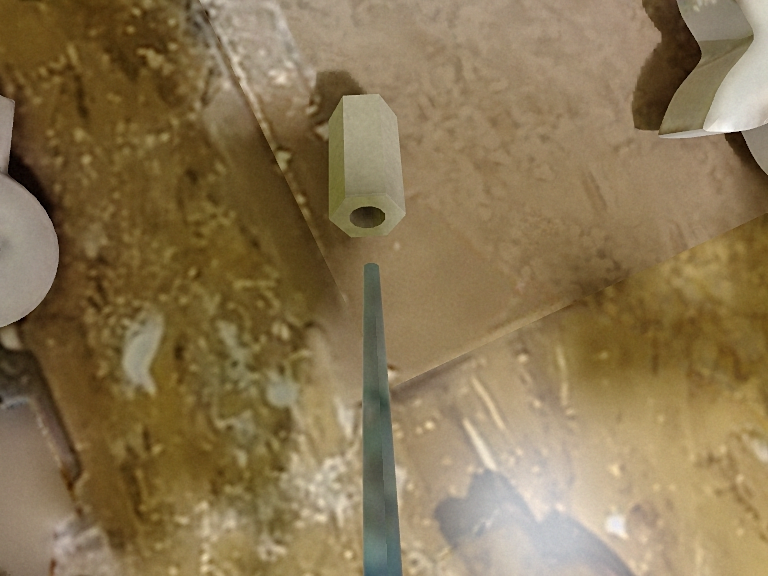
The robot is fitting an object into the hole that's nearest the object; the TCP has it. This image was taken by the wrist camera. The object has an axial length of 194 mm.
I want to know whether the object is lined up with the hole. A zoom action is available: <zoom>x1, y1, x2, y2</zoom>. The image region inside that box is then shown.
<zoom>270, 160, 500, 390</zoom>
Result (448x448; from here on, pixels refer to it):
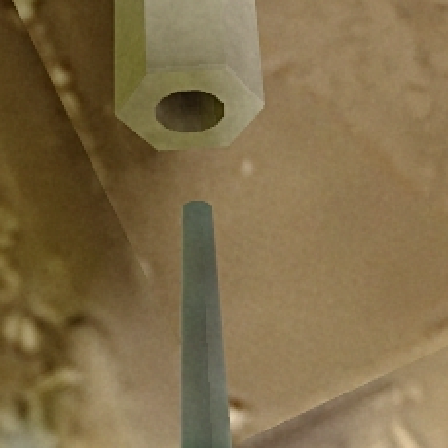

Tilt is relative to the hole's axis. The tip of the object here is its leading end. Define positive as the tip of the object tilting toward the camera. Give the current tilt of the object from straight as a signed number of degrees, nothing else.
-2.1

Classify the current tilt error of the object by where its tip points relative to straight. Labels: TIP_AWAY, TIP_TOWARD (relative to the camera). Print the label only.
TIP_AWAY

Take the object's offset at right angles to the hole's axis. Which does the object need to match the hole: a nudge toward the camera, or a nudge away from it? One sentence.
It needs a nudge toward the camera.

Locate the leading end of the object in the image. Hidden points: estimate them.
(196, 209)

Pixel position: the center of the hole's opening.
(189, 112)

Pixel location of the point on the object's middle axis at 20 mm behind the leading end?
(203, 375)

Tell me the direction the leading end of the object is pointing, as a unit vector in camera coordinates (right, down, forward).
[-0.05, -0.85, 0.52]

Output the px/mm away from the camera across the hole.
5.3

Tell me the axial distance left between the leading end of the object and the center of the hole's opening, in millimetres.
11.9 mm

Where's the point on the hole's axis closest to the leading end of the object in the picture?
(193, 199)

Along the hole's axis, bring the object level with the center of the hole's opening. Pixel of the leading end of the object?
(192, 122)
